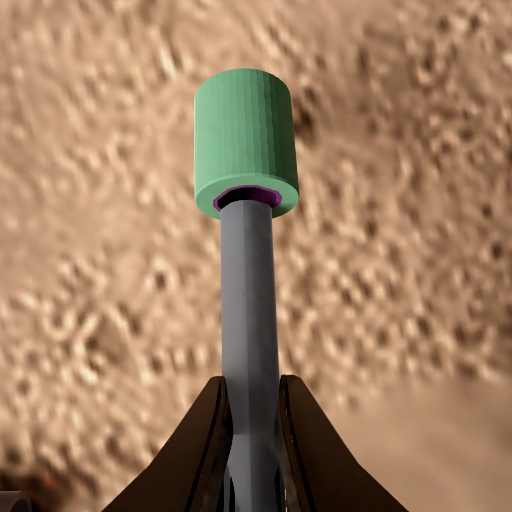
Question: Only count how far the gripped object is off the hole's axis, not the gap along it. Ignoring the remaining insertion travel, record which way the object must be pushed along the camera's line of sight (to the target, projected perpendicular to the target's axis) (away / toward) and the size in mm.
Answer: Toward, 4.0 mm
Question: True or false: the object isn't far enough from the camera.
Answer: False
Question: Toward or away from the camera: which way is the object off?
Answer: Away from the camera
